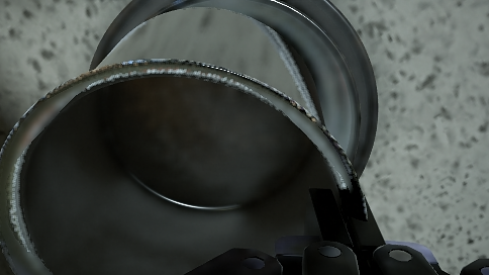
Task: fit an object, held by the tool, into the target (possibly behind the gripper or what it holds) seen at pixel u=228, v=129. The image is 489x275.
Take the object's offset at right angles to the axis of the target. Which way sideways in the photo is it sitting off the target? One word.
left
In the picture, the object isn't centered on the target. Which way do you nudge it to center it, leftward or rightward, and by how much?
Rightward, 8.4 mm
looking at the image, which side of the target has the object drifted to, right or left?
left
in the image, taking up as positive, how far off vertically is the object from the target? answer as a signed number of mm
+7.5 mm
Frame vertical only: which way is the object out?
Toward the top
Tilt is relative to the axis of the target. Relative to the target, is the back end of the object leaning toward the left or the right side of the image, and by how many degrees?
Toward the left side, 3 degrees
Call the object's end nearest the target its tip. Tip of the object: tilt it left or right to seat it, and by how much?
Left by 3°
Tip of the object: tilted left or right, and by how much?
Right by 3°
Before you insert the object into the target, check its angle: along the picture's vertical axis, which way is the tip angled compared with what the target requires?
Up
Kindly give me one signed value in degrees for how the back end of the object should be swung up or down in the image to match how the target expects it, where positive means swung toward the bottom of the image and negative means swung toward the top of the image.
-10°
